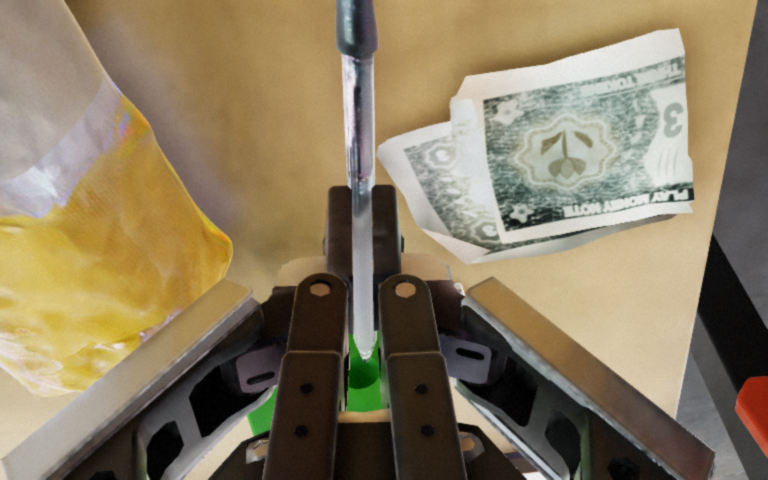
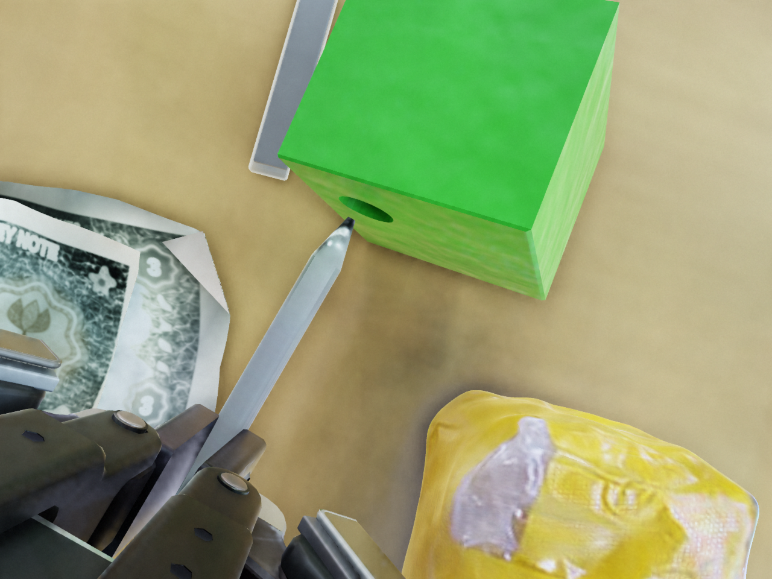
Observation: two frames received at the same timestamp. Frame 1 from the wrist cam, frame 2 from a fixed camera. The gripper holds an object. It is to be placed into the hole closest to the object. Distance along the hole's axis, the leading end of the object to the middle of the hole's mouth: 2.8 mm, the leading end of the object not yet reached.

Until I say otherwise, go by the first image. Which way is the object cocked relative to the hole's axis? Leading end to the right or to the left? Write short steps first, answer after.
Leading end at x=366, y=360
50 mm back along its center line: x=361, y=253
If it were straight, that would be at x=341, y=263
The difference has a component of 22.6 px to the right
At about 3.36 px/mm, that's 22.6 / 3.36 = 6.7 mm
Its rear end leans asin(6.7 / 50) = 8° that way, so its leading end points to the left
Answer: Left
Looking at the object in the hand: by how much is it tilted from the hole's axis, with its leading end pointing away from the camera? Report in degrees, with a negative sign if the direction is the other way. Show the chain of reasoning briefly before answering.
If it were straight, the object would be seen about 36° from end-on
It's seen about 39° from end-on
Its rear end leans 39 - 36 = 3° further from the camera, so its leading end points nearer to the camera
Answer: -3
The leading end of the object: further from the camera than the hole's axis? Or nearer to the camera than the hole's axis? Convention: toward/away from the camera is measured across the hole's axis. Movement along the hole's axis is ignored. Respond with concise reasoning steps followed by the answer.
The first image: leading end at x=366, y=360, hole at x=360, y=372
The second image: leading end at x=351, y=218, hole at x=366, y=209
Let g be the gap along the axis, d the offset away from the first image's camera, and s the offset to the right in the first image
s ≈ 3.0 mm
In the first image it looks 3.3 mm out along the axis: 0.57 g + 0.82 d - 0.01 s = 3.3
In the second image it looks 3.3 mm out along the axis: 0.98 g + 0.2 d + 0.06 s = 3.3
Solving: g = 2.7 mm, d = 2.2 mm
Answer: Further
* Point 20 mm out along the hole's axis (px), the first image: x=350, y=337
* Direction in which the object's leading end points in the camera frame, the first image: [0.01, 0.75, 0.66]
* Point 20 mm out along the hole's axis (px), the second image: x=332, y=288
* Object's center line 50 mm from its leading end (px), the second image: x=245, y=404
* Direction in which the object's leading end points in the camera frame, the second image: [0.49, -0.87, 0.03]
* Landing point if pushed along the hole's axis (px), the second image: x=356, y=208
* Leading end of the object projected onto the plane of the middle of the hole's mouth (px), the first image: x=367, y=365
